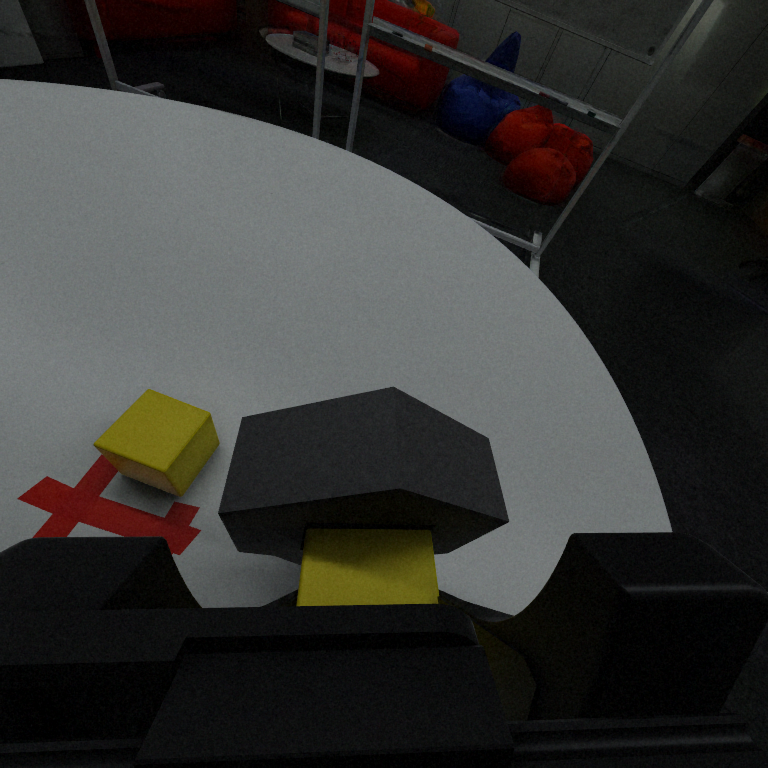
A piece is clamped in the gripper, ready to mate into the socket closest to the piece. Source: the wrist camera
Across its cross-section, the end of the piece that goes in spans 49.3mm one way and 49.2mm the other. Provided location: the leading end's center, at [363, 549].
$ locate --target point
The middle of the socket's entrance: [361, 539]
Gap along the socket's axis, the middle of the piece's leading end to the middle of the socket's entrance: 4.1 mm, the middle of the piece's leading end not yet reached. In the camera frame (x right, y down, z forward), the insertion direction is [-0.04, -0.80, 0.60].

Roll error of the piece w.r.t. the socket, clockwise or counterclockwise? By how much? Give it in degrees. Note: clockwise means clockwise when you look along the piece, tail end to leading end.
5° counterclockwise

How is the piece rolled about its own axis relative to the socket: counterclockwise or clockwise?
Counterclockwise

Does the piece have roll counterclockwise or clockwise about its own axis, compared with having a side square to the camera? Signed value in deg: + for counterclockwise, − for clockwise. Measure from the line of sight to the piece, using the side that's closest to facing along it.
-6

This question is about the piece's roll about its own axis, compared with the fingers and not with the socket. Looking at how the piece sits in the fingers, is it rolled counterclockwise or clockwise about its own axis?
Clockwise

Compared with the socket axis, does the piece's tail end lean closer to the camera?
Yes

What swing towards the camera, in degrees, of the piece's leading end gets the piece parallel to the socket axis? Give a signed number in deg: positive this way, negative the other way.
8

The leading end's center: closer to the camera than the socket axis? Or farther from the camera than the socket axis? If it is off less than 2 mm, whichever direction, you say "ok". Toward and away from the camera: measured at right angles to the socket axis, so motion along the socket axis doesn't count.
ok
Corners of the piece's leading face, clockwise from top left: [305, 525], [431, 528], [407, 567], [307, 566]
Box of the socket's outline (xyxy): [299, 522, 436, 551]
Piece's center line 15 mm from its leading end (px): [363, 588]
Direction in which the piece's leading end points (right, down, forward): [-0.04, -0.71, 0.70]
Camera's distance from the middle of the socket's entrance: 16.5 cm
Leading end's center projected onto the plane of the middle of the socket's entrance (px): [363, 539]
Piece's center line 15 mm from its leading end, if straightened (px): [363, 589]
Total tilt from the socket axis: 8°
